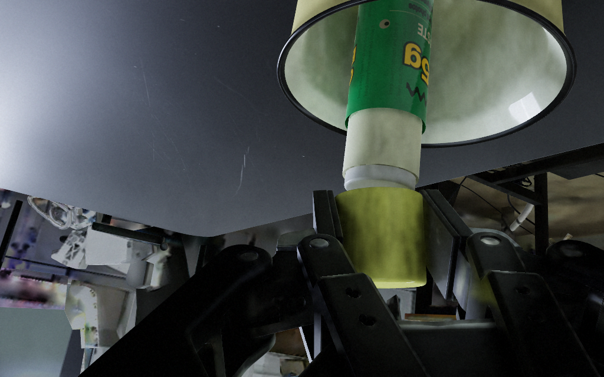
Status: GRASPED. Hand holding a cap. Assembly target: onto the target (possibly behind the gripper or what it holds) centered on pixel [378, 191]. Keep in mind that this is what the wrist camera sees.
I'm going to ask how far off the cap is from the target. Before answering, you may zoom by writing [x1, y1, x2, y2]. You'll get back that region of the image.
[300, 150, 480, 330]
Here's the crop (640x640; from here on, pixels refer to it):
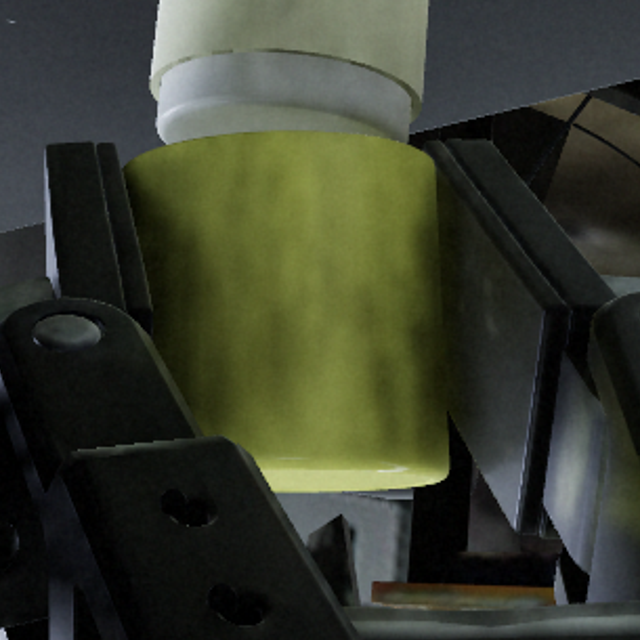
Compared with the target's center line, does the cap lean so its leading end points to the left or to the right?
left
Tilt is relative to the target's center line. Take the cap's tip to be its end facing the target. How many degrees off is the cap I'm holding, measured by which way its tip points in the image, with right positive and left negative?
-7°
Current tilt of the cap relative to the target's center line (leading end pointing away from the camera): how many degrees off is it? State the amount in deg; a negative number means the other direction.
-3
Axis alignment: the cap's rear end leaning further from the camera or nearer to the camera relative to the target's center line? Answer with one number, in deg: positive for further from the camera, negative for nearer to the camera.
3
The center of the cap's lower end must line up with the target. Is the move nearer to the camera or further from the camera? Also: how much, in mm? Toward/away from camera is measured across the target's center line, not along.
2.4 mm further
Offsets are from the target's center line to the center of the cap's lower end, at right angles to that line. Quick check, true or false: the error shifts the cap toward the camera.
True
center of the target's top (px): (279, 145)
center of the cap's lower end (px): (275, 171)
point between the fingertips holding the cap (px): (262, 232)
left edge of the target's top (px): (154, 133)
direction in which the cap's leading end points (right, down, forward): [0.01, -0.96, 0.27]
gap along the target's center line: 3.5 mm
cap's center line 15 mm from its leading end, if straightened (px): (261, 321)
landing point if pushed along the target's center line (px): (278, 137)
